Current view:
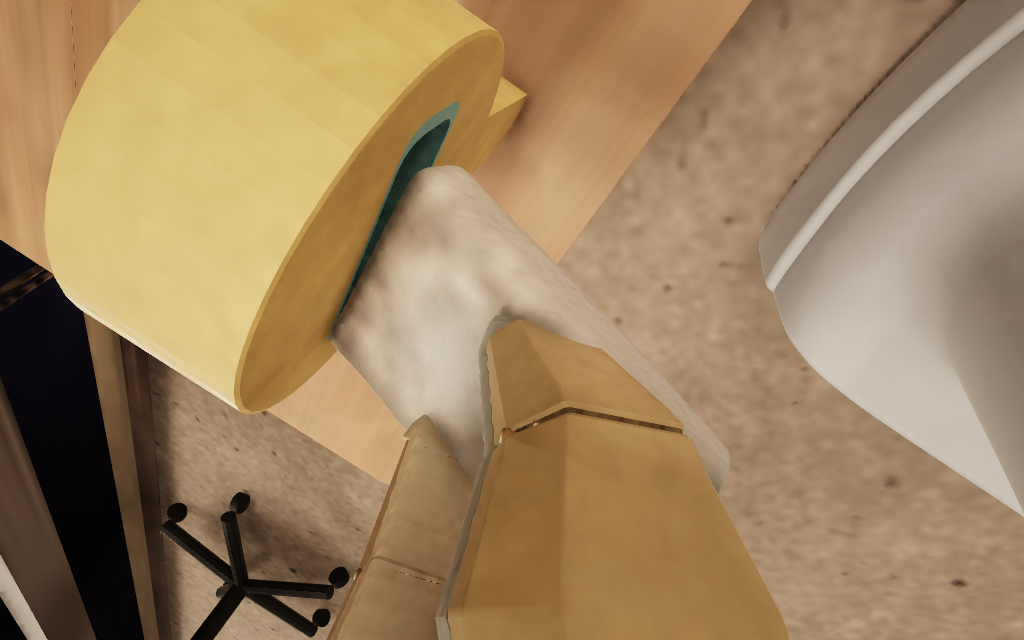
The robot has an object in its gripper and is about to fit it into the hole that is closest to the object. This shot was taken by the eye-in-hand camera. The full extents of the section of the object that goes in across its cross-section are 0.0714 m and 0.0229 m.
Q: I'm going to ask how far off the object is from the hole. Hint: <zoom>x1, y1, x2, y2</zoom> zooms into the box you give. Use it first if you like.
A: <zoom>260, 50, 690, 480</zoom>
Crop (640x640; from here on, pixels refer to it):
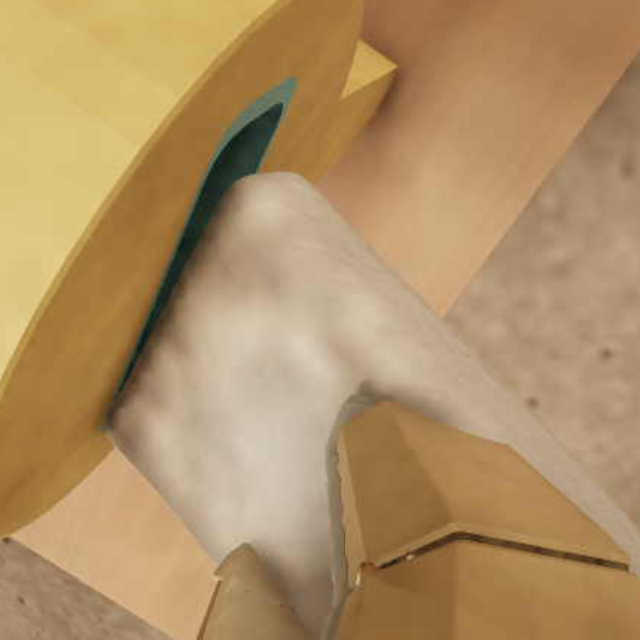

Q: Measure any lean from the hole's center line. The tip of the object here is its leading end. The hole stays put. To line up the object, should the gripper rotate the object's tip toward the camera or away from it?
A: Rotate the tip 15° toward the camera.

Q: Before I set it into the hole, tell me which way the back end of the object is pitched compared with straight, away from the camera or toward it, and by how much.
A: Toward the camera by 15°

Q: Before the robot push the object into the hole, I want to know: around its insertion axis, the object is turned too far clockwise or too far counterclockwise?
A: Too far clockwise

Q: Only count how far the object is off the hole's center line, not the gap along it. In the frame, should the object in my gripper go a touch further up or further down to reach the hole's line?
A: up

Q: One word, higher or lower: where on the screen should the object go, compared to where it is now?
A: higher

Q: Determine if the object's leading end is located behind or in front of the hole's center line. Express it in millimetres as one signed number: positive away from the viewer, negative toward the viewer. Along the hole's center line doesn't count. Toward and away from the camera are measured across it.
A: -0.9

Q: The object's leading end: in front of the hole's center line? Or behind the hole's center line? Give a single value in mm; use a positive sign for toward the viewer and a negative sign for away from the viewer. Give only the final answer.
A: +0.9

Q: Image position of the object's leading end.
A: (186,302)

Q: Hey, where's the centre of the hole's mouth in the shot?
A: (189,274)

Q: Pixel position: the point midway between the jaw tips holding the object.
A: (352,470)

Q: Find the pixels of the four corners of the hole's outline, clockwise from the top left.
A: (221,141), (292,92), (168,360), (102,428)

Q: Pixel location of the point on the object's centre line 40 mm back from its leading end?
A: (316,445)

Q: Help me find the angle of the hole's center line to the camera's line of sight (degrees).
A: 78 degrees

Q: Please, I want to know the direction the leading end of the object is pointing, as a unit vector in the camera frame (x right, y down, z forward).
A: [-0.67, -0.71, 0.21]

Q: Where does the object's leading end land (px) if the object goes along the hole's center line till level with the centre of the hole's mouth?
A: (174,294)

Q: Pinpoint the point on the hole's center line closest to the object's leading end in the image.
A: (201,282)

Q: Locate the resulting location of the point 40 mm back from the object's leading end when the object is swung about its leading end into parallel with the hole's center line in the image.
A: (350,413)
